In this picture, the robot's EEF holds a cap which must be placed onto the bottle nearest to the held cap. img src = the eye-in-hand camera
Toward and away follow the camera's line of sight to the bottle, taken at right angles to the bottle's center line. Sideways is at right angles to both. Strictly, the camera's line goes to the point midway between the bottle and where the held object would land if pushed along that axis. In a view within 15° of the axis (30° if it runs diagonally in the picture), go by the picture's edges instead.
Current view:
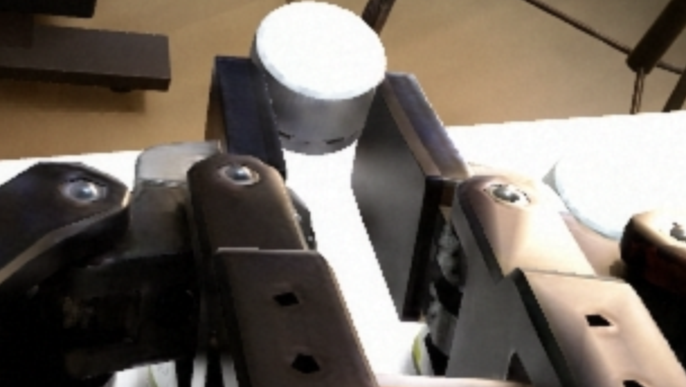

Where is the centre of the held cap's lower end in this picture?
(303, 102)

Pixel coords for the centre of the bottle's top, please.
(270, 215)

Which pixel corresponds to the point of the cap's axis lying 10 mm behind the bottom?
(315, 63)

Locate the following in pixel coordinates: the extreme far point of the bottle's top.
(284, 184)

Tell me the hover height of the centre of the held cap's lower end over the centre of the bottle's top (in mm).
34.8 mm

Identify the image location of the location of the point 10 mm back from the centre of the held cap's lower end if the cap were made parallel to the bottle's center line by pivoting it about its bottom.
(321, 63)

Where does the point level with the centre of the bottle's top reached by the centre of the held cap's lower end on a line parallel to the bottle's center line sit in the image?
(252, 217)

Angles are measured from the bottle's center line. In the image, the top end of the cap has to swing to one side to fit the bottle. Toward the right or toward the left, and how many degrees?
Toward the right, 4°

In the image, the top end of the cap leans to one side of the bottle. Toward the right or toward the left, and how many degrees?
Toward the left, 4°

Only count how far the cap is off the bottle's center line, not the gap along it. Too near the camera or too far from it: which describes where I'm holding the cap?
Too near the camera.

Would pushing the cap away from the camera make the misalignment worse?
No
